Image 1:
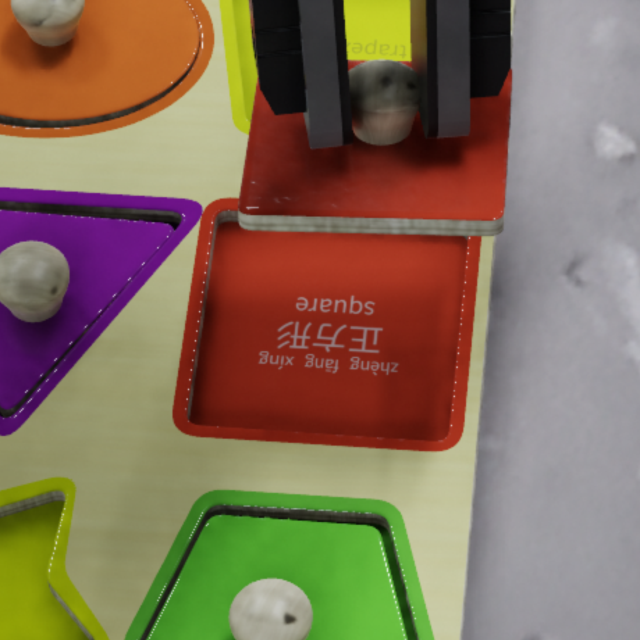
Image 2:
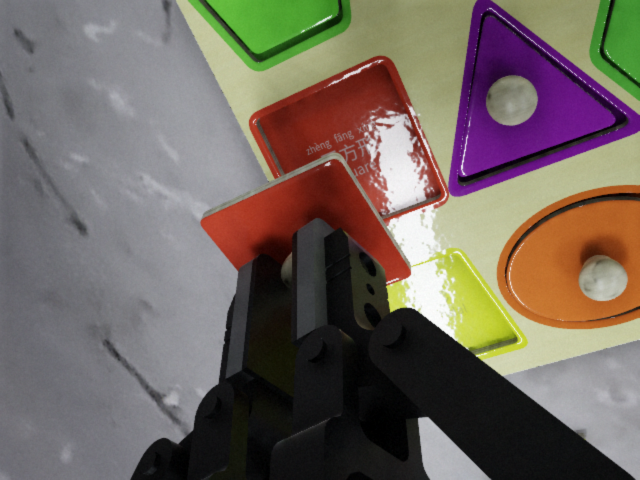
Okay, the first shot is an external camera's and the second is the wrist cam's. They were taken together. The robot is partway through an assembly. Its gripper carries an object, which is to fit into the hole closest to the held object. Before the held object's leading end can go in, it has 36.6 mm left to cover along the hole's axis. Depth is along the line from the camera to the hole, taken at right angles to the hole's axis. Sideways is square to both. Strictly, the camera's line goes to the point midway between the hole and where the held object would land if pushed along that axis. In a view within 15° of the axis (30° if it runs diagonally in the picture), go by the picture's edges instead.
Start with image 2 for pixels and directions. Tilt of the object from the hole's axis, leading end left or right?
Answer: Left
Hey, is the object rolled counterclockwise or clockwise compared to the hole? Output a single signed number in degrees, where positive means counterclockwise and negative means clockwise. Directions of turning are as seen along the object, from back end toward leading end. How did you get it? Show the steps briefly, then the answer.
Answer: Across its leading end, its midline runs from (243, 268) to (378, 211)
Matched to the hole, that would run from (241, 266) to (379, 214)
So it's rolled about 2° counterclockwise
=> +2
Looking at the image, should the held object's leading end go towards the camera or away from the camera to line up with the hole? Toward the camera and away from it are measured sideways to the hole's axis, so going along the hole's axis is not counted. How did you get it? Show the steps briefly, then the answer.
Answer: Image 2: leading end at (308, 241), hole at (347, 158)
Image 1: leading end at (378, 153), hole at (329, 321)
Let g be the gap along the axis, d the offset away from image 2's camera, and s the offset to the right in image 2
s ≈ 2.4 mm
In image 2 it looks 23.8 mm out along the axis: 0.34 g + 0.94 d - 0.02 s = 23.8
In image 1 it looks 26.4 mm out along the axis: 0.55 g + 0.37 d + 0.75 s = 26.4
Solving: g = 36.6 mm, d = 12.1 mm
=> Towards
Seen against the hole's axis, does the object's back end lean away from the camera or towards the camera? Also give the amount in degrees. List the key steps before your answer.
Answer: Leading end at (308, 241)
10 mm back along its center line: (304, 265)
If it were straight, that would be at (299, 256)
The difference has a component of 5.1 px away from the camera
At about 3.46 px/mm, that's 5.1 / 3.46 = 1.5 mm
Its back end leans asin(1.5 / 10) = 9° that way, so its leading end points towards the camera
=> 9° away
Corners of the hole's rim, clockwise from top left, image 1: (215, 207), (470, 222), (449, 442), (183, 424)
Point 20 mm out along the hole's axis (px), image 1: (324, 254)
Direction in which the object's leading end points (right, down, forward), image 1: [0.02, 0.72, 0.69]
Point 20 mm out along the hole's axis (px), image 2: (334, 179)
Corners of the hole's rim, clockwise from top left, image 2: (252, 120), (384, 60), (444, 197), (315, 245)
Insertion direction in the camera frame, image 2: [0.22, -0.39, 0.89]
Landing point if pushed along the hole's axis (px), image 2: (335, 194)
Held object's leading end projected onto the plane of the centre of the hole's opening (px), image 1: (384, 281)
